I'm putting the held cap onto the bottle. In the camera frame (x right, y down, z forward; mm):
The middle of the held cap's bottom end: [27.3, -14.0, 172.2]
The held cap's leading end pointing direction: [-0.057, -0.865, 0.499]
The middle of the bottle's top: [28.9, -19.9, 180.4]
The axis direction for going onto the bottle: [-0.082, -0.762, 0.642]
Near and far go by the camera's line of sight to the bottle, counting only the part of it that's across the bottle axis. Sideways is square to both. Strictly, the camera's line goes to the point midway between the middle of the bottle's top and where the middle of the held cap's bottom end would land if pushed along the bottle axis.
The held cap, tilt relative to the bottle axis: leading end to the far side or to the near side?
near side
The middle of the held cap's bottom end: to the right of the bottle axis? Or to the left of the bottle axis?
left
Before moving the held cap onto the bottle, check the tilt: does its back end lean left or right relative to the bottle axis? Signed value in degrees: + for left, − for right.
+4
